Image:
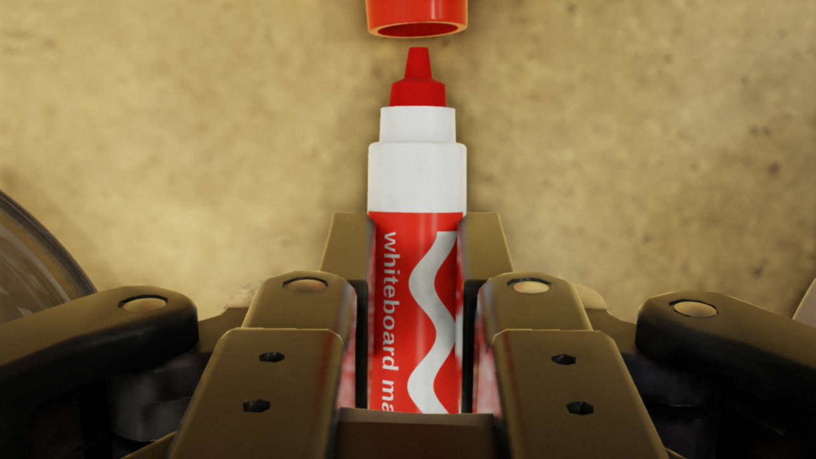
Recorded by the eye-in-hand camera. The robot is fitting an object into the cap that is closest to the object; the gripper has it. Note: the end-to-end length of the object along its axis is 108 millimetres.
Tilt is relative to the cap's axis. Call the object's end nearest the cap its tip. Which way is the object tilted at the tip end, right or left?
Right
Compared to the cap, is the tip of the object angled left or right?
Right.
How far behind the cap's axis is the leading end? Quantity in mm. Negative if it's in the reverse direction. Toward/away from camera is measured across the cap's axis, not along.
1
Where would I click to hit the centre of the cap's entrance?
(417, 30)
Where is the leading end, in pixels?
(418, 48)
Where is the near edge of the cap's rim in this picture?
(417, 22)
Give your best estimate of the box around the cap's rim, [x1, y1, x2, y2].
[377, 22, 458, 36]
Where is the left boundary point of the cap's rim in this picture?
(377, 32)
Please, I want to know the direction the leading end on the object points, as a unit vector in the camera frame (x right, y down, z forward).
[0.01, -1.00, -0.05]
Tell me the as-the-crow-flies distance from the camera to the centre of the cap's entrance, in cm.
15.3 cm
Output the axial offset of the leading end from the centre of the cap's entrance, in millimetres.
3
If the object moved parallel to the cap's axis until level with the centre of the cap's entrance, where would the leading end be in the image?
(417, 30)
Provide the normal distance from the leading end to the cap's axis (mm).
1
